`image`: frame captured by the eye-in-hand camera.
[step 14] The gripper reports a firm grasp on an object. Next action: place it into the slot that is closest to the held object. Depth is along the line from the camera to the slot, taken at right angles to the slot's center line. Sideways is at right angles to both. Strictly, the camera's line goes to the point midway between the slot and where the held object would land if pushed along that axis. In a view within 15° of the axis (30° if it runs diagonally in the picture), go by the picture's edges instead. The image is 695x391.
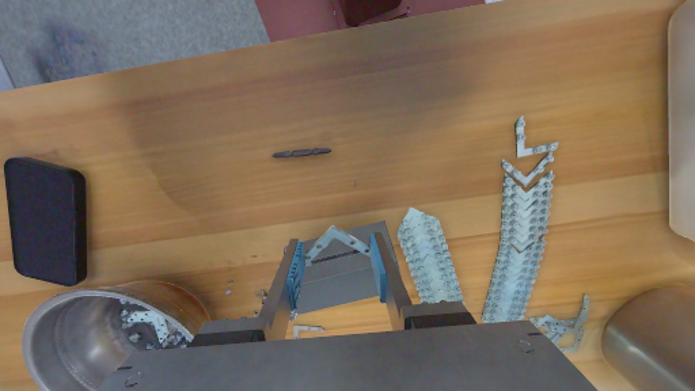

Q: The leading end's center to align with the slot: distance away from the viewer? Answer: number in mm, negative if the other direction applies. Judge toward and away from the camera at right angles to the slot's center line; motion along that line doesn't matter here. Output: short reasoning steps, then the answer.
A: Leading end at (338, 260), slot at (339, 255)
Gap along the axis ≈ 19.9 mm
Pushed straight in, it lands at (345, 275)
Its miss has a component of 20.0 px toward the viewer
Scale that way ≈ 0.94 px/mm
Offset = 20.0 / 0.94 = 21.3 mm
Final answer: 21.3
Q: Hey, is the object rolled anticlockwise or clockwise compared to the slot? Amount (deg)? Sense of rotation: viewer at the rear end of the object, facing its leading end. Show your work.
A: Across its leading end, its midline runs from (305, 264) to (371, 256)
Matched to the slot, that would run from (305, 264) to (371, 255)
So it's rolled about 1° clockwise
Final answer: 1 degree clockwise
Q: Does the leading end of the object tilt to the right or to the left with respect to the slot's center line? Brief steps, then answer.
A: Leading end at (338, 260)
30 mm back along its center line: (333, 231)
If it were straight, that would be at (326, 234)
The difference has a component of 7.7 px to the right
At about 1.46 px/mm, that's 7.7 / 1.46 = 5.3 mm
Its rear end leans asin(5.3 / 30) = 10° that way, so its leading end points to the left
Final answer: left
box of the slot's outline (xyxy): [310, 246, 369, 265]
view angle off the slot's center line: 41 degrees
